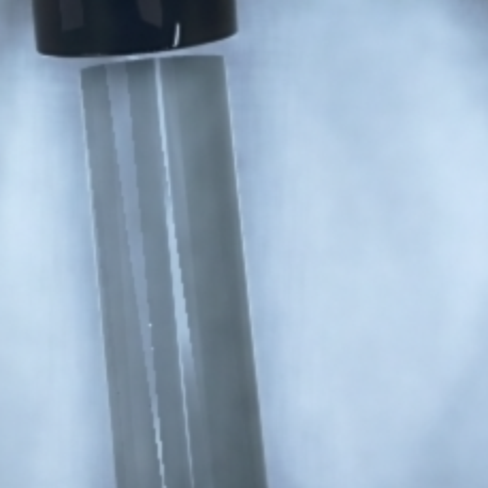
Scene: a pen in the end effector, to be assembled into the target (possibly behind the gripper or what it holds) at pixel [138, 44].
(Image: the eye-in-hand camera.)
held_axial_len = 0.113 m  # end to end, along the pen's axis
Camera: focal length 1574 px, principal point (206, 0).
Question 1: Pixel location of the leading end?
(151, 64)

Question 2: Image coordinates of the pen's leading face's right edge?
(225, 57)

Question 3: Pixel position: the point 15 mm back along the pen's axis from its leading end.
(175, 314)

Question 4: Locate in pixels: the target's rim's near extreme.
(138, 53)

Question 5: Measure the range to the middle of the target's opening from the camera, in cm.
9.6 cm

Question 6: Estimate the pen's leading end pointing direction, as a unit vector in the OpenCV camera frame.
[-0.10, -0.99, 0.12]

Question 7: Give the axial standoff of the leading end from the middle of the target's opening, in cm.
0.1

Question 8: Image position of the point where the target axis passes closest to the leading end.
(140, 65)

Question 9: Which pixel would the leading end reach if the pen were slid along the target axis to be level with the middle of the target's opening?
(149, 43)

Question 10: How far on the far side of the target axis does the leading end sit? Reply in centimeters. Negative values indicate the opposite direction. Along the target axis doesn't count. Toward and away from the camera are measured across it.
0.0

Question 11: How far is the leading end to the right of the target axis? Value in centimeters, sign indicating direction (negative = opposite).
0.1

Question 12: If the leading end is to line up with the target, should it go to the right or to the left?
left

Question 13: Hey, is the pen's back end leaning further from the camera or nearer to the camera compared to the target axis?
nearer

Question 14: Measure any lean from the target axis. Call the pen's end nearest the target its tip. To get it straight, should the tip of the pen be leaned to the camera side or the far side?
Lean it 11° to the camera side.

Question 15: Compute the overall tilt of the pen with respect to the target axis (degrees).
11
